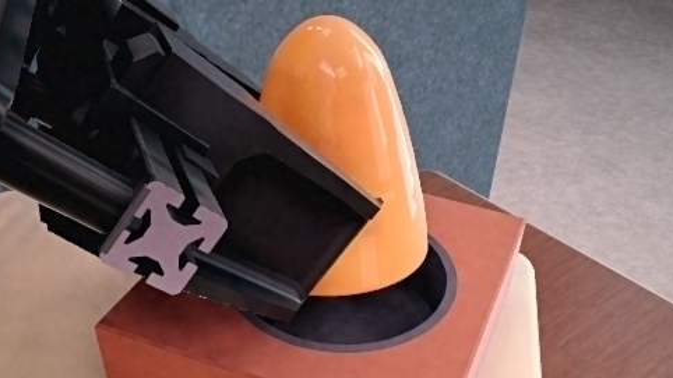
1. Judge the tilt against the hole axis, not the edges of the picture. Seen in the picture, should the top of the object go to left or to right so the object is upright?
right
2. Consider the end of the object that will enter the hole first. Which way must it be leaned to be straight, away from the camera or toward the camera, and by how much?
Away from the camera, 8°
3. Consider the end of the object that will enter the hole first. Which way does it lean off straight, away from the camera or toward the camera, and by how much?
Toward the camera, 8°
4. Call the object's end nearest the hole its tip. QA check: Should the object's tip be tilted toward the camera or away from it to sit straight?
The tip should be tilted 8° away from the camera.
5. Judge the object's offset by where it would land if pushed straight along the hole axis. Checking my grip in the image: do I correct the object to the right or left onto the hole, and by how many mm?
Right, 1.7 mm
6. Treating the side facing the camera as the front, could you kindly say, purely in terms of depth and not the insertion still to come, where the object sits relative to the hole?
Behind it
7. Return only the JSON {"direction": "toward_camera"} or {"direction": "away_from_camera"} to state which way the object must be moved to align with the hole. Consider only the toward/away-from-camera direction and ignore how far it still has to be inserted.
{"direction": "toward_camera"}
